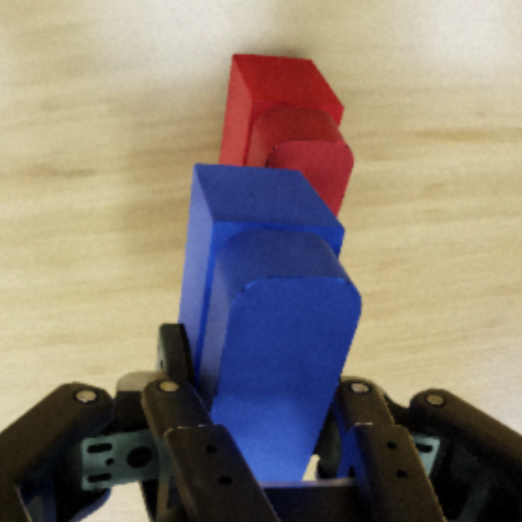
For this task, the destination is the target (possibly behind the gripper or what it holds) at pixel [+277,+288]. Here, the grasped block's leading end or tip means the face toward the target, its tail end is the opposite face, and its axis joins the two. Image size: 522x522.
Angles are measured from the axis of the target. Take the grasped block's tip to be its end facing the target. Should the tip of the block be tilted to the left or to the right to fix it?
The tip should be tilted to the right.
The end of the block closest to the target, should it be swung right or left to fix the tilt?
It should be swung right.
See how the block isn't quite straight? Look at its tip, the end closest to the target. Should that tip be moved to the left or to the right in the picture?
Right
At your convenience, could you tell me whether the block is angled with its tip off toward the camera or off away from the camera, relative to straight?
Away
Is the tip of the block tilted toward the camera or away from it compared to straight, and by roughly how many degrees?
Away from the camera, 14°
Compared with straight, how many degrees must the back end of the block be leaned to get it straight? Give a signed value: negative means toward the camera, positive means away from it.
+14°
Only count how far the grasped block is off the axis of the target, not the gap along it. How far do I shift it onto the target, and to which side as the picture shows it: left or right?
23.0 mm to the right
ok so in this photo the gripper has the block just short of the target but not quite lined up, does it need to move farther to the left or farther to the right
farther to the right
